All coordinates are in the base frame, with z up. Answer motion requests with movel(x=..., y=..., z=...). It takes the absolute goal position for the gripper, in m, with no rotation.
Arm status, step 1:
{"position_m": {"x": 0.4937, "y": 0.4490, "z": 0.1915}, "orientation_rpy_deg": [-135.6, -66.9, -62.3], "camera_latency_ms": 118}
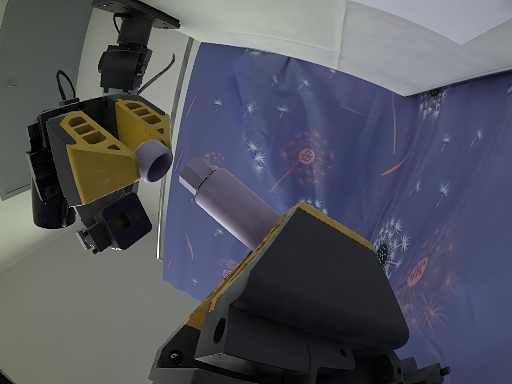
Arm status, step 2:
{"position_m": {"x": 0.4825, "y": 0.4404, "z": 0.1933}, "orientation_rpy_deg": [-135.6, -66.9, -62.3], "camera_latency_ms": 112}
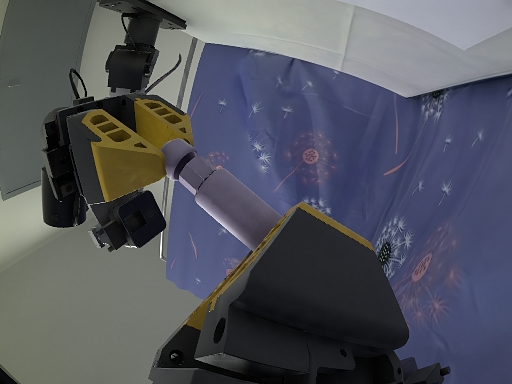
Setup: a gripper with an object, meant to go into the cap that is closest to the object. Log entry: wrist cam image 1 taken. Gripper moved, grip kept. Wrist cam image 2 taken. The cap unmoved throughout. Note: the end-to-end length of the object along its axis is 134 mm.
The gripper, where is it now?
{"x": 0.4825, "y": 0.4404, "z": 0.1933}
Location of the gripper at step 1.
{"x": 0.4937, "y": 0.4490, "z": 0.1915}
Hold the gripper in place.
movel(x=0.4825, y=0.4404, z=0.1933)
